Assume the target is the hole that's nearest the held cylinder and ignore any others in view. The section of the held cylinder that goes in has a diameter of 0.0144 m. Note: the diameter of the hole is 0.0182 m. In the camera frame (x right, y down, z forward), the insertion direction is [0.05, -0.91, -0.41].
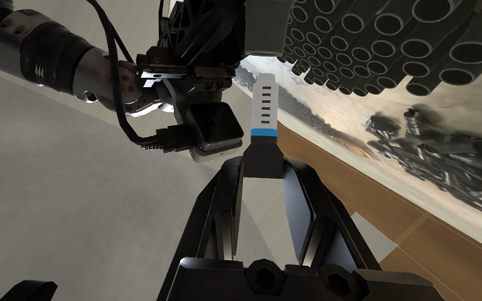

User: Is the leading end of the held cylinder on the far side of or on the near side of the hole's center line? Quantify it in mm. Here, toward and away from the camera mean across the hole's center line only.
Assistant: Can't tell exactly from this view: somewhere between 18 mm to the near side and 3 mm to the far side. A closer look or another angle would help.
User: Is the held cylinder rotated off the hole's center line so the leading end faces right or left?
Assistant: Left
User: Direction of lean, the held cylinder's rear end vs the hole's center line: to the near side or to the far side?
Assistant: Near side
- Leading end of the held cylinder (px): (266, 76)
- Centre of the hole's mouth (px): (263, 54)
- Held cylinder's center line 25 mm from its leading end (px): (264, 120)
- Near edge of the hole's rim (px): (263, 52)
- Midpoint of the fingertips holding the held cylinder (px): (262, 160)
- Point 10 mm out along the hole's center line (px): (261, 74)
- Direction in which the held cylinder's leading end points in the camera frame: [0.04, -1.00, -0.05]
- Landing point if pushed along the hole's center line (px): (268, 54)
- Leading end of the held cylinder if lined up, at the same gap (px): (261, 76)
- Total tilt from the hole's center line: 21°
